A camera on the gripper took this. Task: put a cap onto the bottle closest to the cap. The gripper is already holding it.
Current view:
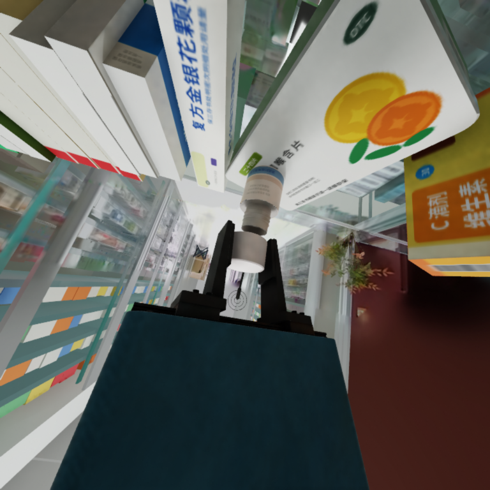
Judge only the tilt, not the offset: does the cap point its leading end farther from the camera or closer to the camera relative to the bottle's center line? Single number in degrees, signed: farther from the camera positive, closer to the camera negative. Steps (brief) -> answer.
If it were straight, the cap would be seen about 73° from end-on
It's seen about 66° from end-on
Its tail end leans 73 - 66 = 7° closer to the camera, so its leading end points farther from the camera
Answer: +7
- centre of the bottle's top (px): x=253, y=230
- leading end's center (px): x=246, y=240
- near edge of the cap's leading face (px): x=248, y=231
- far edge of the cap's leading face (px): x=245, y=248
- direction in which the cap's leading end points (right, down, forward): [0.16, -0.91, 0.38]
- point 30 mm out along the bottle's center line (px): x=247, y=259
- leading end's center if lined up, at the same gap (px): x=251, y=242
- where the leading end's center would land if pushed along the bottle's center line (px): x=249, y=229
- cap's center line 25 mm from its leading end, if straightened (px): x=240, y=265
